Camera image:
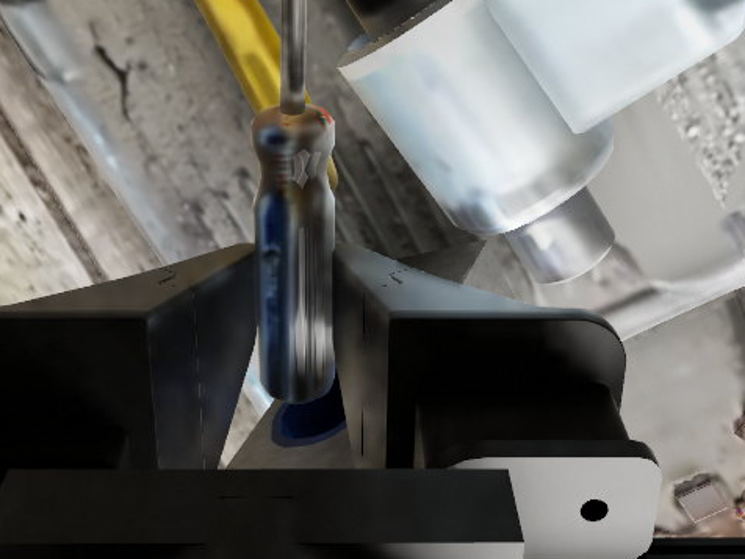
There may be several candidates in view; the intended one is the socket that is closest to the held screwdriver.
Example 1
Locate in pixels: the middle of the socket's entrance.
(325, 404)
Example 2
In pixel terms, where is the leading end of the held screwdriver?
(296, 392)
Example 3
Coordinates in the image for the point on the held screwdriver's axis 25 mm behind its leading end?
(296, 276)
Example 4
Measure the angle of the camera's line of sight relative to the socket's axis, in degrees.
63
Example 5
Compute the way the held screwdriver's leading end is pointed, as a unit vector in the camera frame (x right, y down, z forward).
[-0.02, 0.93, 0.38]
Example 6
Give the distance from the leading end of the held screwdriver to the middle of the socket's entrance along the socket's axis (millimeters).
5
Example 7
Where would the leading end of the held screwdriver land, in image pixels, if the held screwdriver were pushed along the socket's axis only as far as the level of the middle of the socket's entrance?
(308, 412)
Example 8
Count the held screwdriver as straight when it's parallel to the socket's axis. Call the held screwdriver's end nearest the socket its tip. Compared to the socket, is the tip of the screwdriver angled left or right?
Left.
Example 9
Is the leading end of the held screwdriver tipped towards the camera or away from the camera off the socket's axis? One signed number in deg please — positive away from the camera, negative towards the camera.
11
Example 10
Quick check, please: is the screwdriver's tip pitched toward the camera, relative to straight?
No
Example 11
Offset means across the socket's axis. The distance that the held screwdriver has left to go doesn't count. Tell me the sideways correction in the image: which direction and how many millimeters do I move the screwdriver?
Right, 4 mm
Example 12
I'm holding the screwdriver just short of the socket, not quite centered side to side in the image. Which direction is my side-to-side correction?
Rightward.
